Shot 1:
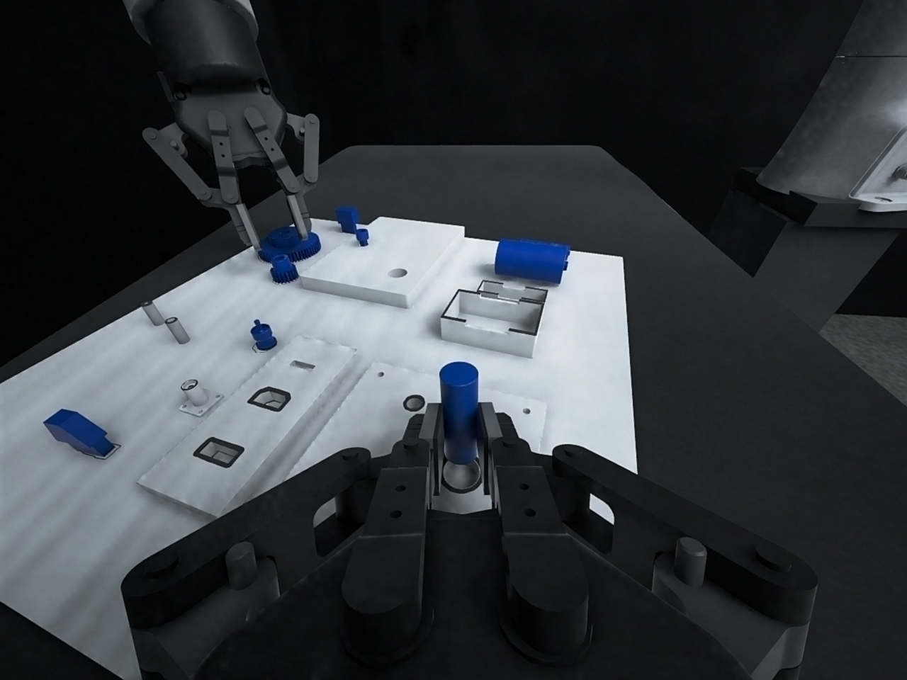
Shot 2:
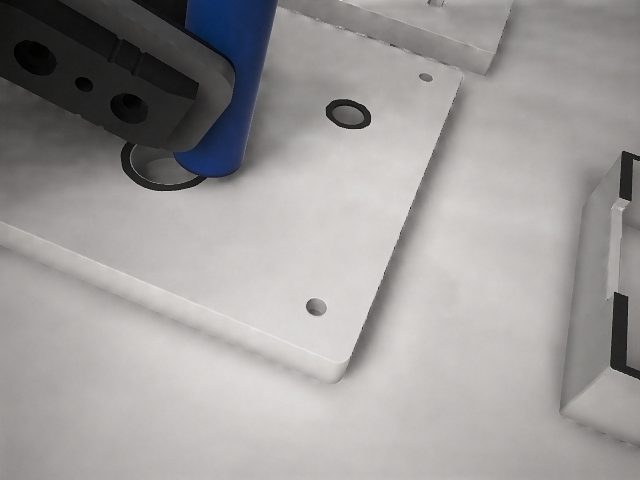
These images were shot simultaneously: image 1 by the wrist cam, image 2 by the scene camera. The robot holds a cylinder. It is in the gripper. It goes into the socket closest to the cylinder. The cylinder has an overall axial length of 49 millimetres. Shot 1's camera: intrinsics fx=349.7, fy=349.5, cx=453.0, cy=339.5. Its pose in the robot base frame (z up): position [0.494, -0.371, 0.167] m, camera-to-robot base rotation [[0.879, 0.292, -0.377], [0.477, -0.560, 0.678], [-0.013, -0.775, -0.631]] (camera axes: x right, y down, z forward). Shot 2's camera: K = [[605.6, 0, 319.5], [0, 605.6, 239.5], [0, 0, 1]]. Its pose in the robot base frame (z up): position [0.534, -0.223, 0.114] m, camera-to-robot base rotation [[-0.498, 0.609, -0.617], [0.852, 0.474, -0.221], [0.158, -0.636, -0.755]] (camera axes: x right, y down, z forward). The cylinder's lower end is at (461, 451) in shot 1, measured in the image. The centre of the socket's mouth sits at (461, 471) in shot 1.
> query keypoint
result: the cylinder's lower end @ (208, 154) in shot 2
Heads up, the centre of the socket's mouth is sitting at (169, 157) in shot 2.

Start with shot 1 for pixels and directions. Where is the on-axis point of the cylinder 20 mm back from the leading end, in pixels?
(460, 422)
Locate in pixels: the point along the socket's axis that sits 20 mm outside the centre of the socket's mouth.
(461, 446)
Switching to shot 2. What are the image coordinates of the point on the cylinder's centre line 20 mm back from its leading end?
(219, 82)
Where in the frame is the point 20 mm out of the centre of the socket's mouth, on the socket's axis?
(166, 85)
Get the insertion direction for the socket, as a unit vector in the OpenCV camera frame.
[-0.16, 0.64, 0.76]
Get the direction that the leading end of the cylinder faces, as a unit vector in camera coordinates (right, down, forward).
[-0.25, 0.63, 0.73]
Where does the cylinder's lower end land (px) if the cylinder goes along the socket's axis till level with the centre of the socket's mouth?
(208, 162)
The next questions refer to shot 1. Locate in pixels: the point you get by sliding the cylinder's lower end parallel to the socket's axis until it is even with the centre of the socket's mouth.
(461, 454)
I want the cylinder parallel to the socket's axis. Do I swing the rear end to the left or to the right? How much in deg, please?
1 deg right
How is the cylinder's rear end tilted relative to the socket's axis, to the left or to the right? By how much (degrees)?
1 deg left
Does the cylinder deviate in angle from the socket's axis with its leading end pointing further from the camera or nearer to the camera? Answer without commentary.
Nearer
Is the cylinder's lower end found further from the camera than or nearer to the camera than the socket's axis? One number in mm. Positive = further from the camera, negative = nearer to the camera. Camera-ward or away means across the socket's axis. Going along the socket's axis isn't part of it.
8.9
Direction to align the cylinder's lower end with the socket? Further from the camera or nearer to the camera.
Nearer
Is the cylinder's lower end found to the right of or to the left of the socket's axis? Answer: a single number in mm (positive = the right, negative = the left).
-0.2
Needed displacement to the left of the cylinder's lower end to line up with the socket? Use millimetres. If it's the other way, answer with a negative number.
-0.2
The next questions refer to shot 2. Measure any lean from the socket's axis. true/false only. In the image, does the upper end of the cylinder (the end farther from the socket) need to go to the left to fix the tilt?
true
